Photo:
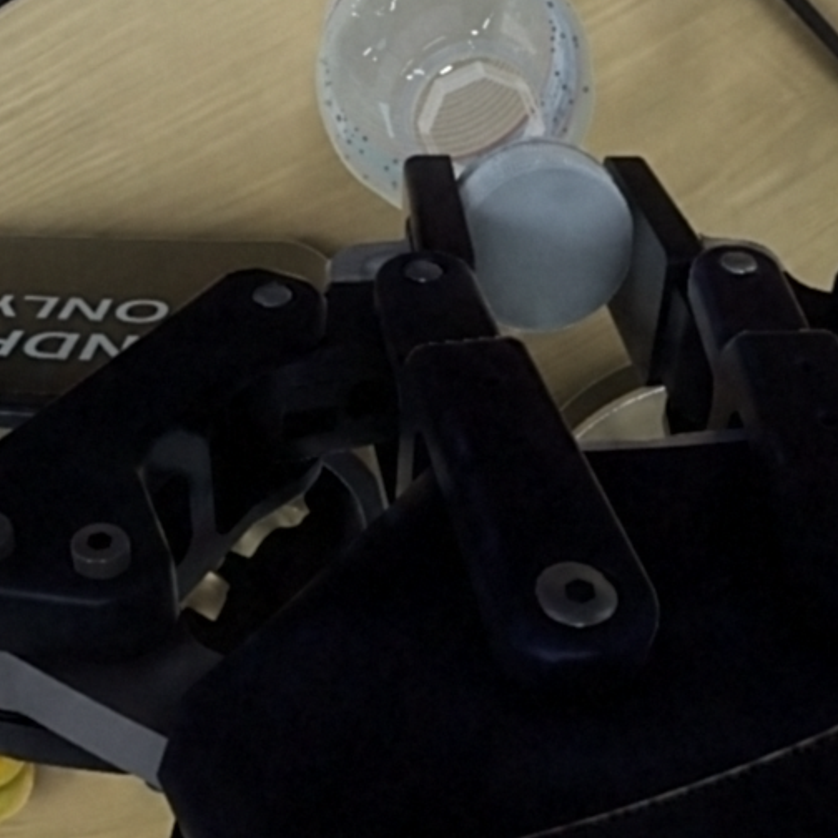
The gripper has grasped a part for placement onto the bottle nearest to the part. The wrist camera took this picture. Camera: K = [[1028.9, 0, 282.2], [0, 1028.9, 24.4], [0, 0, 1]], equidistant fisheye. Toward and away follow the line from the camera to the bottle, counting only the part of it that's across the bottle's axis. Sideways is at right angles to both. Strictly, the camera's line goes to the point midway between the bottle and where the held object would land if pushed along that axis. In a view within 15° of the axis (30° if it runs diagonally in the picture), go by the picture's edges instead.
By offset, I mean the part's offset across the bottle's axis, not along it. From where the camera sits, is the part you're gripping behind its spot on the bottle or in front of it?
Behind
